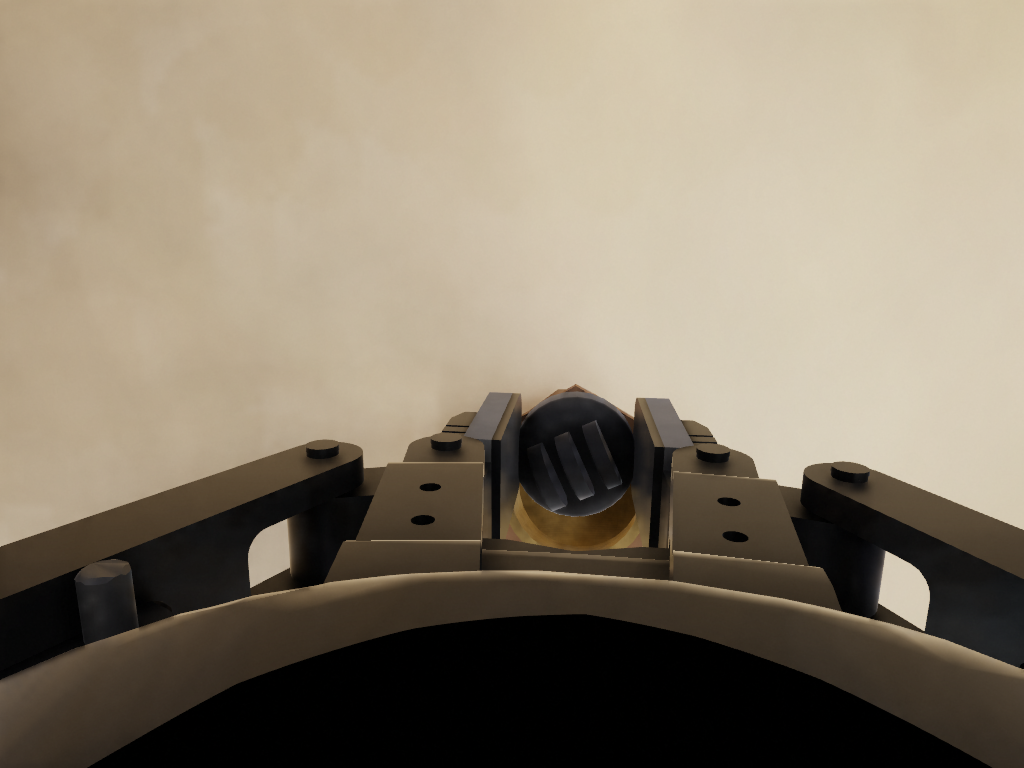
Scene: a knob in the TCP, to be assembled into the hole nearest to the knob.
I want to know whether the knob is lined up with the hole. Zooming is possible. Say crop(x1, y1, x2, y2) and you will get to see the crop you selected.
crop(420, 260, 830, 670)
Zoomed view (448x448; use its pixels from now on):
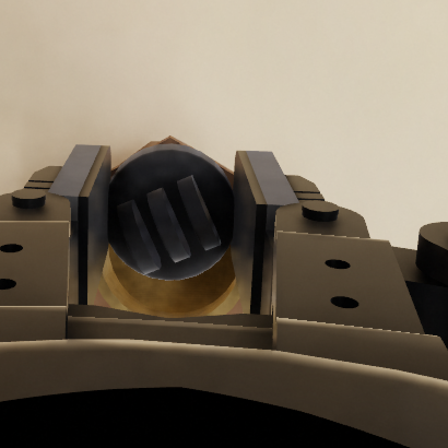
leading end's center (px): (169, 205)
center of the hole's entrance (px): (169, 251)
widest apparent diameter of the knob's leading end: 129 px
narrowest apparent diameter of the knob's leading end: 124 px
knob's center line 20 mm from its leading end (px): (168, 234)
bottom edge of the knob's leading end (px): (169, 267)
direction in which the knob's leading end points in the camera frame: [0.10, -0.17, 0.98]
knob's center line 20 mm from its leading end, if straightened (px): (159, 210)
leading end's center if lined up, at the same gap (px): (167, 253)
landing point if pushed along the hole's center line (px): (171, 205)
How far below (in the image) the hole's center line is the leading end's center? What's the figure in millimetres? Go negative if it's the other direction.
-9.8
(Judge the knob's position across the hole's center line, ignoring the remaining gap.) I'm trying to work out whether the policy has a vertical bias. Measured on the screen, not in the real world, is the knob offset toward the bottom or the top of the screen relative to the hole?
Top
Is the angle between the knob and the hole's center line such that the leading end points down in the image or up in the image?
up
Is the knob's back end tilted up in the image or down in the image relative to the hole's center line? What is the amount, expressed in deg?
down, 12 degrees
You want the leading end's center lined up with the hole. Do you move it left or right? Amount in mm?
left, 0.5 mm
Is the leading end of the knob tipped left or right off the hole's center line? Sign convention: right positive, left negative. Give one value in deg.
-5
